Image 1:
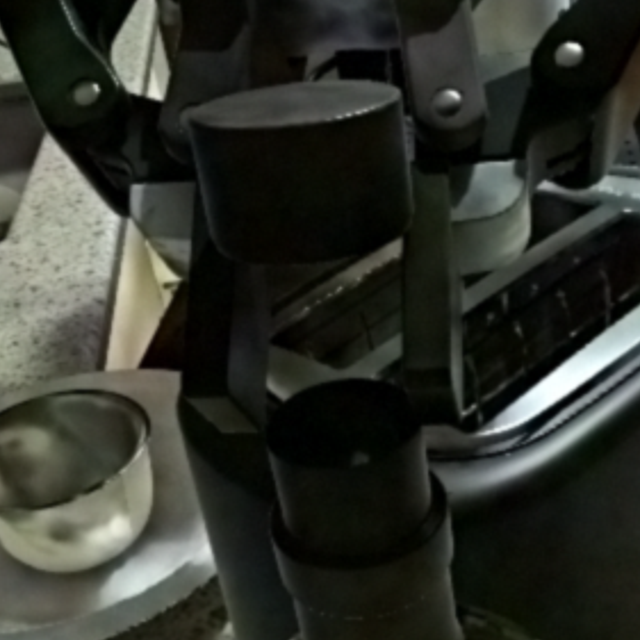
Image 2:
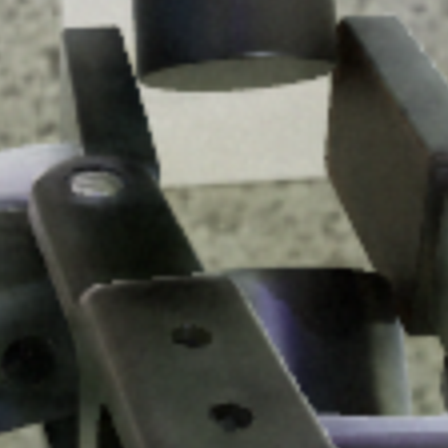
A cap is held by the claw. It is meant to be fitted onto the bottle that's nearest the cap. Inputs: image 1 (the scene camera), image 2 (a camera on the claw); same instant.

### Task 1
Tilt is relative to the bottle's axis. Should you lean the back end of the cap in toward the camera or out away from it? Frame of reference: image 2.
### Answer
away
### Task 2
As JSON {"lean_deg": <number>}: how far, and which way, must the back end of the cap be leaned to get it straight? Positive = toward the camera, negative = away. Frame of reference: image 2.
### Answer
{"lean_deg": -7}
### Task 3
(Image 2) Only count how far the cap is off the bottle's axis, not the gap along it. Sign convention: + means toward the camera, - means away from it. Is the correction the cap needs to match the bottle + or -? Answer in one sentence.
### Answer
The correction is -.
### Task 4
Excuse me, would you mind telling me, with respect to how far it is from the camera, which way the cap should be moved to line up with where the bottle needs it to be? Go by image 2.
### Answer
Farther from the camera
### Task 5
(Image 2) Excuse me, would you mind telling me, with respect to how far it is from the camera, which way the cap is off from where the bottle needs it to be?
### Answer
Too near the camera
